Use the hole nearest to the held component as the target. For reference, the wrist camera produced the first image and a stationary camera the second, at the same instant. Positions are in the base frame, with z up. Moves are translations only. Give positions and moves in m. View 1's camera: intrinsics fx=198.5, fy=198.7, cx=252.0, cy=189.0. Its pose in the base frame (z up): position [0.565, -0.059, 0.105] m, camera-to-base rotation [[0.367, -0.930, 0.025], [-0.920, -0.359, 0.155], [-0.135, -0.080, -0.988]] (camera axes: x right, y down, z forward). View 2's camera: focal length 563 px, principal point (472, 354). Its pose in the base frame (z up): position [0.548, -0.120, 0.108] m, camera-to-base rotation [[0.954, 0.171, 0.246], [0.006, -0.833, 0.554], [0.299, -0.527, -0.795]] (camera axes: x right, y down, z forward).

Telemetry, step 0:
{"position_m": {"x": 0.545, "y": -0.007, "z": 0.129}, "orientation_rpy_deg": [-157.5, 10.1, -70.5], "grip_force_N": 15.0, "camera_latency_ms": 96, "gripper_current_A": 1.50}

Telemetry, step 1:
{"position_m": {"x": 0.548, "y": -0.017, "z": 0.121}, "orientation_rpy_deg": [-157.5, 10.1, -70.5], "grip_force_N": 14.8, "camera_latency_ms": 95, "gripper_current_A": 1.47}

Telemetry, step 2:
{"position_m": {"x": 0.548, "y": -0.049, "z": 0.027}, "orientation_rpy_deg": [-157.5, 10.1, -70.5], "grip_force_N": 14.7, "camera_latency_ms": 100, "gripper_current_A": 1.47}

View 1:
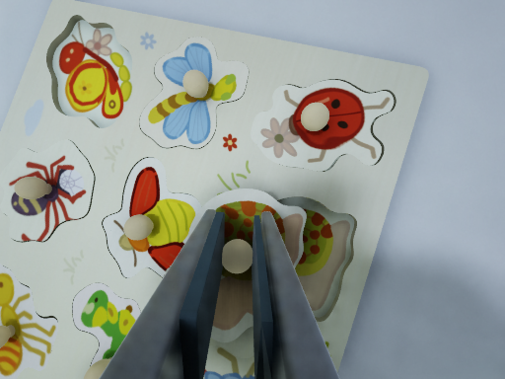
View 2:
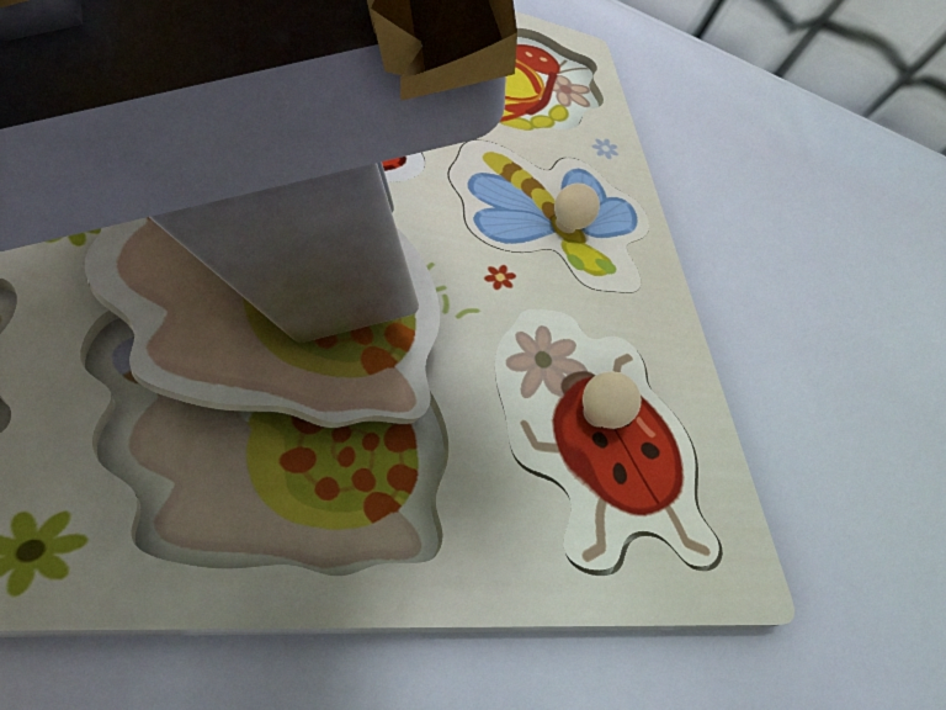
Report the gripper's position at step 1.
{"x": 0.548, "y": -0.017, "z": 0.121}
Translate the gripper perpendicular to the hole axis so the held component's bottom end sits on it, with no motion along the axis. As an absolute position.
{"x": 0.553, "y": -0.072, "z": 0.027}
